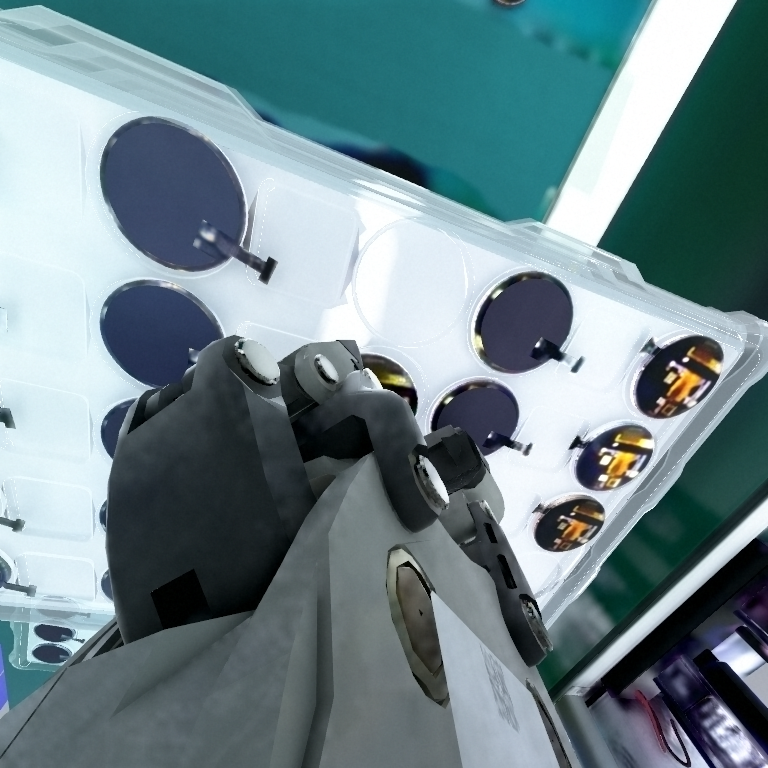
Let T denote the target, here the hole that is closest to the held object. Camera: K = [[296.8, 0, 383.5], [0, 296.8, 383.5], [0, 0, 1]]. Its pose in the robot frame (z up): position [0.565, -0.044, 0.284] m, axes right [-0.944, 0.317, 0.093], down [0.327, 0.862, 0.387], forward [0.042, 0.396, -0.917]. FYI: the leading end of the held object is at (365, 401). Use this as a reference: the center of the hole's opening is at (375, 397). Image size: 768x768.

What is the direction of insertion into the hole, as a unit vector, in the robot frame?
[0.00, 0.00, -1.00]

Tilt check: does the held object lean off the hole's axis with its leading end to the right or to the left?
right

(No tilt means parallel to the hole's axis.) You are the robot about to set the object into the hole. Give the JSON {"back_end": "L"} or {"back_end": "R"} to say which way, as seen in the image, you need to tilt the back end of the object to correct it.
{"back_end": "R"}

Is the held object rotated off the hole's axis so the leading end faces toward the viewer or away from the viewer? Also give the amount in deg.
away, 2°

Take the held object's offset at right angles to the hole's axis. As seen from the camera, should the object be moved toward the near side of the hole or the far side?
far

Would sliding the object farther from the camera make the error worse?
No

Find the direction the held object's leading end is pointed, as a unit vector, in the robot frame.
[-0.07, 0.05, -1.00]

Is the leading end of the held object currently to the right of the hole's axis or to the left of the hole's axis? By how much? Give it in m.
left, 0.0047 m

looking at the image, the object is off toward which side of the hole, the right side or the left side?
the left side

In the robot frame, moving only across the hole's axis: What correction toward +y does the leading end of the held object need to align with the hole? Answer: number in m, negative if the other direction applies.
0.0026

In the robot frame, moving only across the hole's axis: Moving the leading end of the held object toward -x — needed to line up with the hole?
yes

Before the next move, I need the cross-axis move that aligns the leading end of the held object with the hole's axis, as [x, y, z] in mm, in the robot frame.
[-4.2, 2.6, 0.0]
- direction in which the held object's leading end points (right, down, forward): [-0.01, -0.37, 0.93]
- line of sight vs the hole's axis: 26°
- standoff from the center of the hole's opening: 0.0057 m
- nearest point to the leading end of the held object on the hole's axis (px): (376, 403)
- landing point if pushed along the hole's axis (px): (365, 395)
